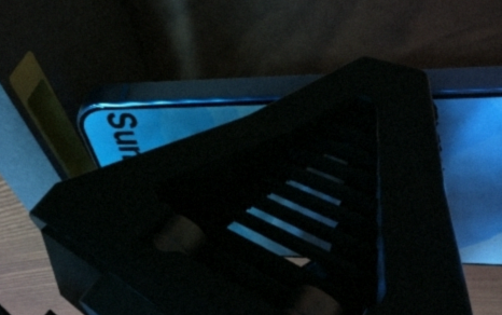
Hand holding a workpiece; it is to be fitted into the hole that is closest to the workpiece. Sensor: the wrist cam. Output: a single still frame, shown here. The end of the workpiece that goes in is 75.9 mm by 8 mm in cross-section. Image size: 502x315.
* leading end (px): x=108, y=180
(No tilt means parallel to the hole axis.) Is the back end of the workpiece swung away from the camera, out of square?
Yes
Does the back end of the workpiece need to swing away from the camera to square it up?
No
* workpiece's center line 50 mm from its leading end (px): x=271, y=181
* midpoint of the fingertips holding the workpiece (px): x=371, y=177
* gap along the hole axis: 7.8 mm
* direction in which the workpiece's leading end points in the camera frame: [-0.97, 0.03, 0.24]
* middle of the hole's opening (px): x=86, y=179
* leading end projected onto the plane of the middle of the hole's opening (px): x=86, y=179
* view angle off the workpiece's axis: 70 degrees
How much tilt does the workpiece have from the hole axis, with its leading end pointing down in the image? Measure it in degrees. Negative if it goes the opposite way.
4
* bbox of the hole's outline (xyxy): [25, 77, 129, 257]
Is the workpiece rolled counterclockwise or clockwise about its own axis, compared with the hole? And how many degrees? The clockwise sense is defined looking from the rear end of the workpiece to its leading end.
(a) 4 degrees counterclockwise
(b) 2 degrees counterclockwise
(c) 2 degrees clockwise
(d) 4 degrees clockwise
b
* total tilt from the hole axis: 10 degrees
